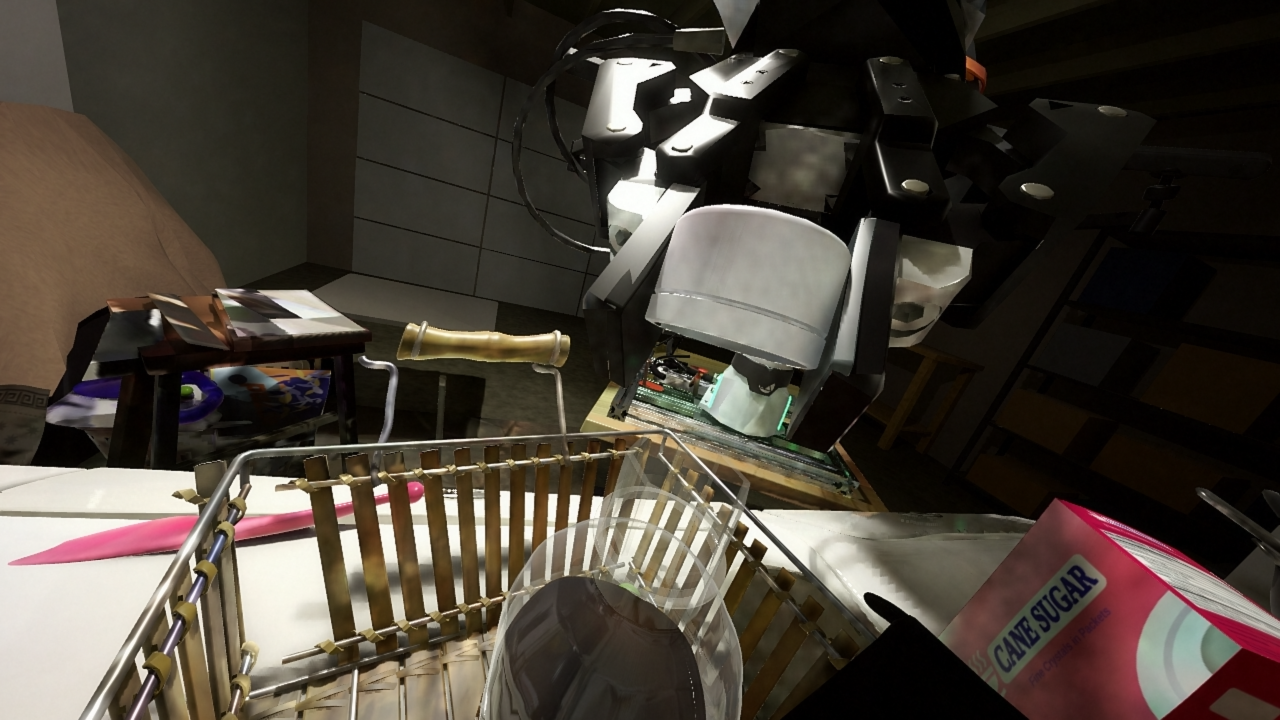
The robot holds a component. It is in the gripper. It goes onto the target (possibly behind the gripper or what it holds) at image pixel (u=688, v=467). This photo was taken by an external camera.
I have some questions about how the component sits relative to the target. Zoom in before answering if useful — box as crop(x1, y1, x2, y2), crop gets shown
crop(460, 170, 950, 660)
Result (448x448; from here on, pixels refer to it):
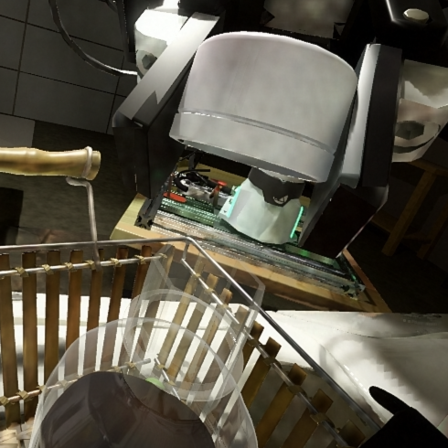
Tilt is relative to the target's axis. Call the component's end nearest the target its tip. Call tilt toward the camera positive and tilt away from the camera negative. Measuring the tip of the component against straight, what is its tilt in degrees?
+15°
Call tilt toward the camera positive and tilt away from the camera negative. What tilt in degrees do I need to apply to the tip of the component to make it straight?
-15°
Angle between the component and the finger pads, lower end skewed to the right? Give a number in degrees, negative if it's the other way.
+1
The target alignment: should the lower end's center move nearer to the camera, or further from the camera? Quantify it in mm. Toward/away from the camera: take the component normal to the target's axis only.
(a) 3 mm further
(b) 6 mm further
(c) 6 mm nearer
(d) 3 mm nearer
a
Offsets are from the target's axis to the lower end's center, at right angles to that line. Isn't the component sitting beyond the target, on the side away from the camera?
No
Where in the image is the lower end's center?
[243, 159]
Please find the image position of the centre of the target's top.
[208, 271]
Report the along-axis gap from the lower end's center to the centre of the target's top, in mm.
27 mm
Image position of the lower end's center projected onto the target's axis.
[251, 159]
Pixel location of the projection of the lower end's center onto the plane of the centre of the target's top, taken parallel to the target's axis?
[200, 275]
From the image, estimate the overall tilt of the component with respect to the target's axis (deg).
15 deg
